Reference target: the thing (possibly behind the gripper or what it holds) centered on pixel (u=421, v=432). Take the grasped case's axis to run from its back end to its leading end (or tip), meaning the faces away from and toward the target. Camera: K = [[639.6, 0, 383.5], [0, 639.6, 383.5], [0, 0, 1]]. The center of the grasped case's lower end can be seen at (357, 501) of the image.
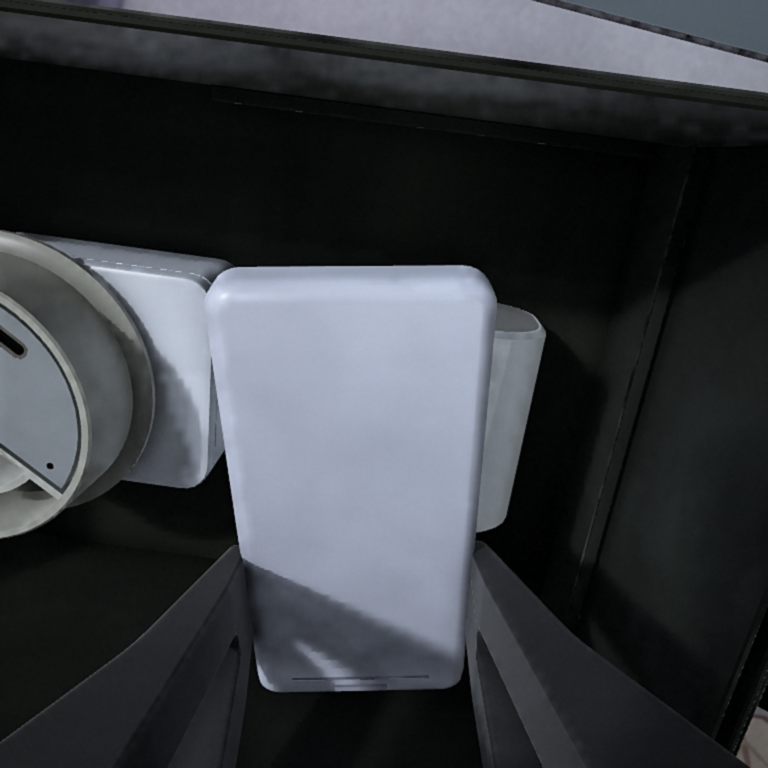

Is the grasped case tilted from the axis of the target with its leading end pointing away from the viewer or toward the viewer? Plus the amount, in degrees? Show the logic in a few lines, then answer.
Leading end at (357, 501)
10 mm back along its center line: (356, 544)
If it were straight, that would be at (351, 535)
The difference has a component of 8.9 px away from the viewer
At about 5.61 px/mm, that's 8.9 / 5.61 = 1.6 mm
Its back end leans asin(1.6 / 10) = 9° that way, so its leading end points toward the viewer
=> 9 degrees toward

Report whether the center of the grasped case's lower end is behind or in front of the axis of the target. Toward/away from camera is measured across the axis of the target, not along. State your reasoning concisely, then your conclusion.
Leading end at (357, 501), target at (421, 432)
Gap along the axis ≈ 16.2 mm
Pushed straight on, it lands at (365, 458)
Its miss has a component of 32.0 px away from the viewer
Scale that way ≈ 4.81 px/mm
Offset = 32.0 / 4.81 = 6.7 mm
=> behind

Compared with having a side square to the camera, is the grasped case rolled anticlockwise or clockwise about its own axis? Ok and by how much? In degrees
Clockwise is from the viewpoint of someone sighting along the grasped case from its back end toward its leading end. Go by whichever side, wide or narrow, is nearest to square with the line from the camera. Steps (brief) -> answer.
Across its leading end, its midline runs from (241, 503) to (472, 500)
Square to the camera, that would run from (240, 500) to (472, 503)
So it's rolled about 2° anticlockwise
=> 2 degrees anticlockwise

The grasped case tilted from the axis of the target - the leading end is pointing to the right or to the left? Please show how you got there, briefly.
Leading end at (357, 501)
10 mm back along its center line: (356, 544)
If it were straight, that would be at (351, 535)
The difference has a component of 6.1 px to the right
At about 6.54 px/mm, that's 6.1 / 6.54 = 0.9 mm
Its back end leans asin(0.9 / 10) = 5° that way, so its leading end points to the left
=> left

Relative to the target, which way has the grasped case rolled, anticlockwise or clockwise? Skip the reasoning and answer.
anticlockwise

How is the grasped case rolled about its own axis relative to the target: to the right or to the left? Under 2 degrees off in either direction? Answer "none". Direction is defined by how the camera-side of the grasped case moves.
left

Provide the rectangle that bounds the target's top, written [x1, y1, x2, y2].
[332, 312, 522, 539]

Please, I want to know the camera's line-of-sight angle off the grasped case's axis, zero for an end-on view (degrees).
40
